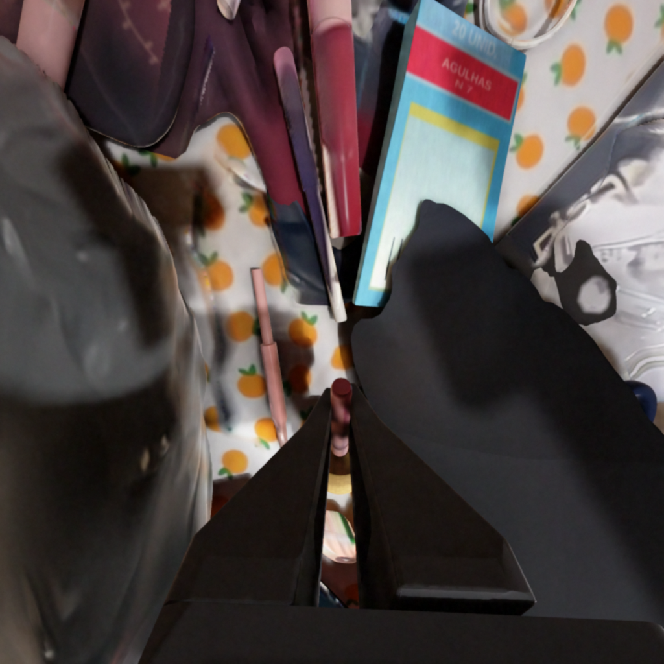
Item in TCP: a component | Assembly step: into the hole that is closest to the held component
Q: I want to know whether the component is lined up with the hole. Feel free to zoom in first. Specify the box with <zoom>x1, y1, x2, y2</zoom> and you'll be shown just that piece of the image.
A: <zoom>290, 400, 390, 500</zoom>
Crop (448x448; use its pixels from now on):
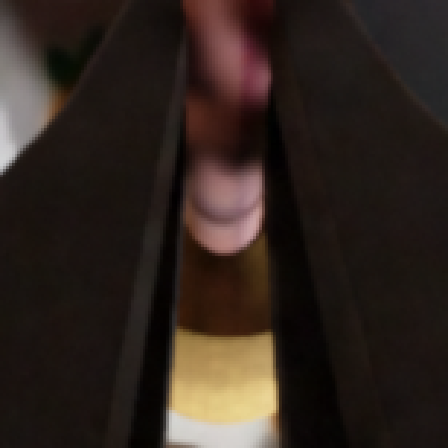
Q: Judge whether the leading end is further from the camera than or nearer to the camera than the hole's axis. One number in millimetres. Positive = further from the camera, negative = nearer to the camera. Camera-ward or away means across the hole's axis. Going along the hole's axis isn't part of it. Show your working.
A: Leading end at (222, 210), hole at (225, 200)
Gap along the axis ≈ 6.5 mm
Pushed straight in, it lands at (220, 240)
Its miss has a component of 40.4 px nearer to the camera
Scale that way ≈ 8.66 px/mm
Offset = 40.4 / 8.66 = 4.7 mm
=> -4.7
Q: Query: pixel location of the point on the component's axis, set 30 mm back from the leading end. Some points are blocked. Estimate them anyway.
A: (229, 45)
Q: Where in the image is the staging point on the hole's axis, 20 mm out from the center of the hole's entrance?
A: (232, 98)
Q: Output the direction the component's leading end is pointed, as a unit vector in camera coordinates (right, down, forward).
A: [0.00, 0.79, 0.61]
